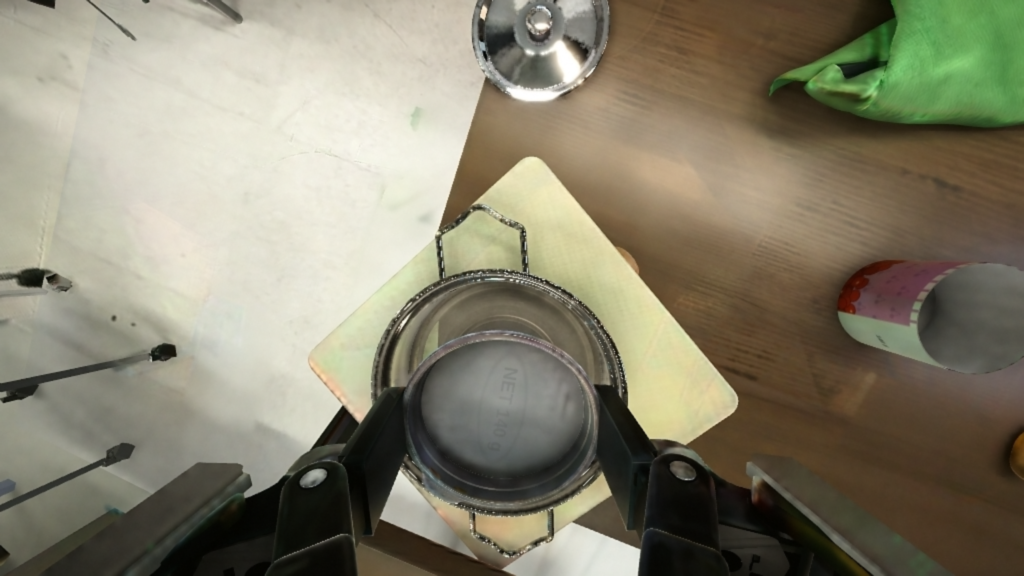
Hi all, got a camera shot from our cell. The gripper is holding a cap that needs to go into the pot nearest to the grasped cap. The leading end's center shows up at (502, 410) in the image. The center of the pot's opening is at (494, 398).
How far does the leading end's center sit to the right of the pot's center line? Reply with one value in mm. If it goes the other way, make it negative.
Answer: 4
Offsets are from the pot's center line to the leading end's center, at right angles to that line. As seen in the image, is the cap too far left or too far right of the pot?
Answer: Too far right
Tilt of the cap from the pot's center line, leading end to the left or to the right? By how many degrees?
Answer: left, 5.7°
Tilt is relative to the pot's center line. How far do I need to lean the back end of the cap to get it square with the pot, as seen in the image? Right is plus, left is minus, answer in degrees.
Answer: -5.7°
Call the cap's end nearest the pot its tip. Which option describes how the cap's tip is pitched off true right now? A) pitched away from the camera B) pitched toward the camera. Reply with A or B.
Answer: B
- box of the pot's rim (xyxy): [375, 274, 622, 512]
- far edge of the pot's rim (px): (461, 505)
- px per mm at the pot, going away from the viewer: 2.5
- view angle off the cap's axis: 35.0°
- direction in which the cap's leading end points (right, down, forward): [0.04, -0.25, 0.97]
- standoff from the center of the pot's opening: 10 mm
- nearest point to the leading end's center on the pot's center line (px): (489, 410)
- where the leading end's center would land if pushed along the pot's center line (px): (505, 398)
